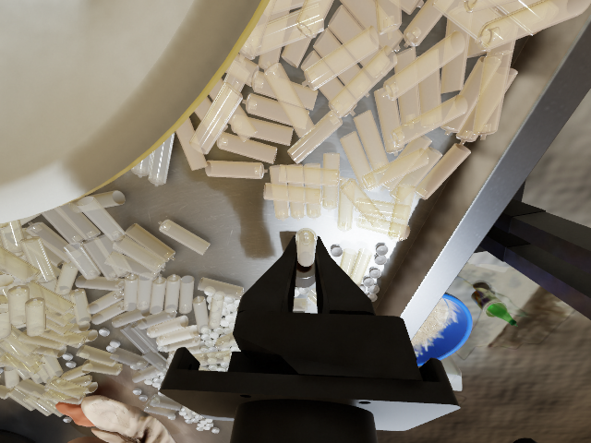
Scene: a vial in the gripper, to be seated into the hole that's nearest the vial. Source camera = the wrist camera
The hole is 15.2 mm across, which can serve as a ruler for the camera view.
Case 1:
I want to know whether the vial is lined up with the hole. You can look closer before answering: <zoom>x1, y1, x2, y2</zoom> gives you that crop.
<zoom>240, 200, 350, 310</zoom>
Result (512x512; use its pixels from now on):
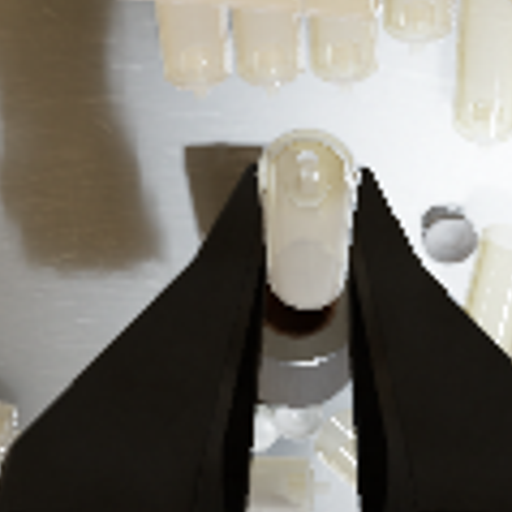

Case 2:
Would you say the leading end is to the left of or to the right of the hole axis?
Right

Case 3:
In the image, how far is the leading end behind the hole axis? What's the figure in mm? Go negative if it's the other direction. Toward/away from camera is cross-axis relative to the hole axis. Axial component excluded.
-7

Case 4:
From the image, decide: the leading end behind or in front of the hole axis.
In front

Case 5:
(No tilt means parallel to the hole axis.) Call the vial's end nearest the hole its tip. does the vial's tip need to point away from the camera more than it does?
no

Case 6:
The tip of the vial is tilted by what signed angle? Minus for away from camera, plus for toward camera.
-15.5°
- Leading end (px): (306, 271)
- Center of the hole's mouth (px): (296, 301)
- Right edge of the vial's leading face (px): (346, 272)
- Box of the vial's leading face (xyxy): [267, 234, 346, 309]
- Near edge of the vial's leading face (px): (306, 309)
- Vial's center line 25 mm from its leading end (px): (307, 226)
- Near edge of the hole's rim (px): (295, 334)
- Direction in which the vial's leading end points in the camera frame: [0.04, 0.44, 0.90]
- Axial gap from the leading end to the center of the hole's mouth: 22 mm
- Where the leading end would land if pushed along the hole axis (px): (304, 330)
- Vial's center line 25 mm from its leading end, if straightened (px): (309, 190)
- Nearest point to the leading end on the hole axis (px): (297, 240)
